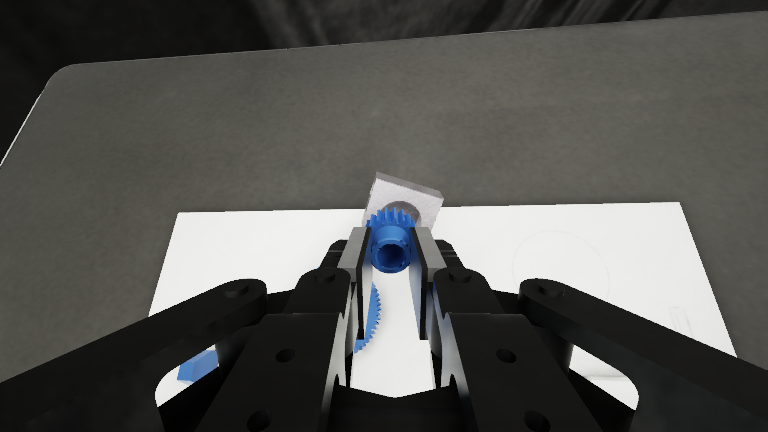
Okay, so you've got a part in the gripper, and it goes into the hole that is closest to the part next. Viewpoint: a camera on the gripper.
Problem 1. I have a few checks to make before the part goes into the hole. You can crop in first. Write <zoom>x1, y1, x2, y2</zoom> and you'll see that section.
<zoom>300, 150, 450, 300</zoom>
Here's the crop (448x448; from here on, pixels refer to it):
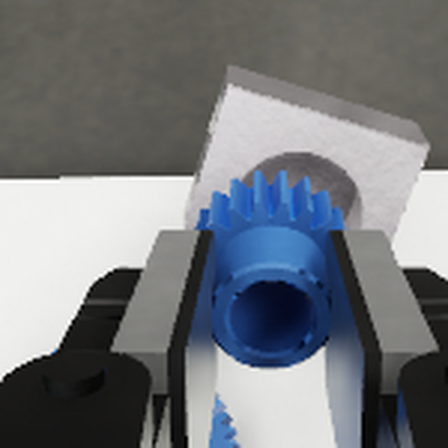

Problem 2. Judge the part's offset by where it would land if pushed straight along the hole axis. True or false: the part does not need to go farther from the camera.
False

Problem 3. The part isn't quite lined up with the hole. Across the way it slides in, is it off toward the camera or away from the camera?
toward

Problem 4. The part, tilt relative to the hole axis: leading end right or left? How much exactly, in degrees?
1° right
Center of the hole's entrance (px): (296, 215)
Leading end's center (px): (270, 241)
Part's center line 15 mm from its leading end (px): (271, 296)
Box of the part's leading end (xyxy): [192, 170, 348, 307]
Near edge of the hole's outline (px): (291, 151)
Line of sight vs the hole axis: 22°
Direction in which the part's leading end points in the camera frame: [0.01, -0.42, 0.91]
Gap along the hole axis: 28 mm
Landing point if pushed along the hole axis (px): (267, 176)
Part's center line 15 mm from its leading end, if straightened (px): (272, 289)
